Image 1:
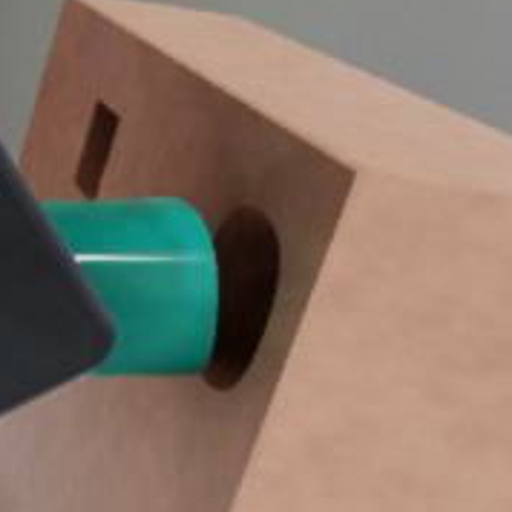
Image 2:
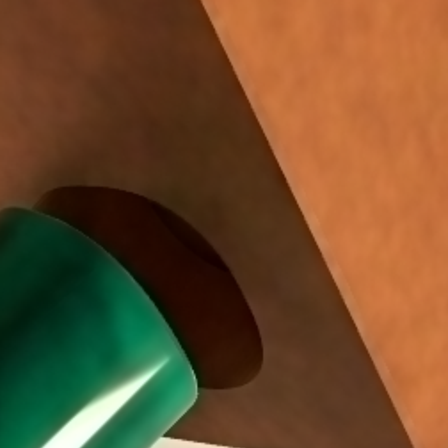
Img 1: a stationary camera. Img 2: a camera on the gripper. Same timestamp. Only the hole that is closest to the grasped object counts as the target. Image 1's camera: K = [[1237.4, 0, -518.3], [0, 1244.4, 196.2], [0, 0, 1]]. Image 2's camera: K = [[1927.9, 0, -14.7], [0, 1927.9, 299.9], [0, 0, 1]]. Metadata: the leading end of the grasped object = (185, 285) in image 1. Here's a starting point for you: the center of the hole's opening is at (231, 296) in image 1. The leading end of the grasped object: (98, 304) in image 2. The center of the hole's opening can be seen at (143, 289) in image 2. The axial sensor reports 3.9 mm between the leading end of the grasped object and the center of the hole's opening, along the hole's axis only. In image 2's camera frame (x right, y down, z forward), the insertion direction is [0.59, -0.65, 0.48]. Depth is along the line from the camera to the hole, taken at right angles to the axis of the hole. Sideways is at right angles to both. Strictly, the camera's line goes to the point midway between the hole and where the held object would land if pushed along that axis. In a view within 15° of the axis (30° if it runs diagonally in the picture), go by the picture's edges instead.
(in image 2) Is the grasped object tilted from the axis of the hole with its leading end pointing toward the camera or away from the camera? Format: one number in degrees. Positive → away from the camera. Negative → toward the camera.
-13
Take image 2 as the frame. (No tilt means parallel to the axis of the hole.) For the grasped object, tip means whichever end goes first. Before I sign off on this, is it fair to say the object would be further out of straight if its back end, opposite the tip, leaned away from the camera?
Yes
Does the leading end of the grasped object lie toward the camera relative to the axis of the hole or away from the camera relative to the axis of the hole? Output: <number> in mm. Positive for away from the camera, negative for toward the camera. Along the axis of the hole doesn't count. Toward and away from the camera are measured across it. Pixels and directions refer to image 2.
-0.9
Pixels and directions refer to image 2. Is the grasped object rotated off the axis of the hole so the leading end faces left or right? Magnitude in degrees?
5° right
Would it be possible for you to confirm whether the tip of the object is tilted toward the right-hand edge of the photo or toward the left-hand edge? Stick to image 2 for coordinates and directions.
It is tilted toward the right-hand edge.
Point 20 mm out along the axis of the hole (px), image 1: (33, 257)
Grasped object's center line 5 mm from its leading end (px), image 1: (134, 286)
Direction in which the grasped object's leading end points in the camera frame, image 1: [0.98, -0.04, -0.19]
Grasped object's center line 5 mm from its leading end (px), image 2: (49, 351)
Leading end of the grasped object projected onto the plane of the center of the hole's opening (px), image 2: (128, 269)
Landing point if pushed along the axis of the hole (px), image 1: (224, 293)
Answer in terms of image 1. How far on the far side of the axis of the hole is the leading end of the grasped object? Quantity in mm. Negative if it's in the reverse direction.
+1.9
